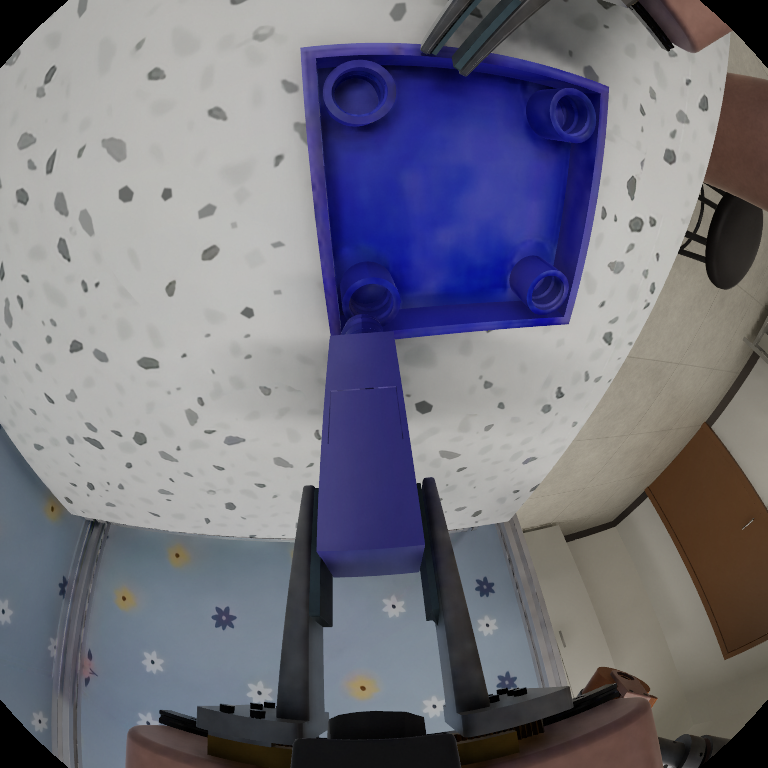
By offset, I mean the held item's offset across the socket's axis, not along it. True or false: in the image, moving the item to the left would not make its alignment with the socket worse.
False

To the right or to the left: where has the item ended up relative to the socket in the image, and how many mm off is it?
To the left, 8 mm

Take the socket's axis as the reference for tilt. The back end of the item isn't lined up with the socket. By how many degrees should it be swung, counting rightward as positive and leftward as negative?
+5°

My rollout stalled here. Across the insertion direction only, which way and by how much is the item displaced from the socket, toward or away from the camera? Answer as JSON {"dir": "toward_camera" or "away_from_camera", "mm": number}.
{"dir": "away_from_camera", "mm": 10}

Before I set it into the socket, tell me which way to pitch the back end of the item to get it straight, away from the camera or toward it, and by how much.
Toward the camera by 2°

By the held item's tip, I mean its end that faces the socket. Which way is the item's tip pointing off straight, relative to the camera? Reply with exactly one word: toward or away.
toward
